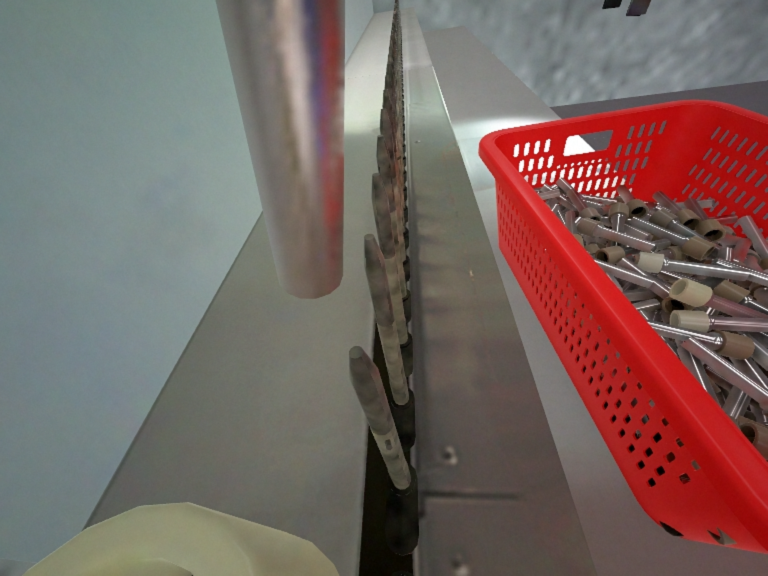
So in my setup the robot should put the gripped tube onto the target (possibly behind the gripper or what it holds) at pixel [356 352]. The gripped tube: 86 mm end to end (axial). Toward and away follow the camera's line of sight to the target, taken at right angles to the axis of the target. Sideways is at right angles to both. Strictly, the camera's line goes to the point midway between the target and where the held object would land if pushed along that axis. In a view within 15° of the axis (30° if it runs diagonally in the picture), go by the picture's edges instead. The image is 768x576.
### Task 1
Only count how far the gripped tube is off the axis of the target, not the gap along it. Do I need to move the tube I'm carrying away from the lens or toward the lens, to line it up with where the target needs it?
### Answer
I need to move it away from the lens.

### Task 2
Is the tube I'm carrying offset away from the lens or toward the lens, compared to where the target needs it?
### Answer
It's offset toward the lens.

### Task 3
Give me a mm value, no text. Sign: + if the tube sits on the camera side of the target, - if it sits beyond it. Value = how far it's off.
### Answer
0.8

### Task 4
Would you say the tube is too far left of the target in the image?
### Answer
Yes

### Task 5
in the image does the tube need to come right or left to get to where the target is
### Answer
right

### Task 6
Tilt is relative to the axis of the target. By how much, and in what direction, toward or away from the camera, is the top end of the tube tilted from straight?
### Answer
7.2° toward the camera

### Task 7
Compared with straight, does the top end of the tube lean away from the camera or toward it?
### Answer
toward

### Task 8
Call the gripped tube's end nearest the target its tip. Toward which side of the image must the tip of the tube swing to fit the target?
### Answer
Right
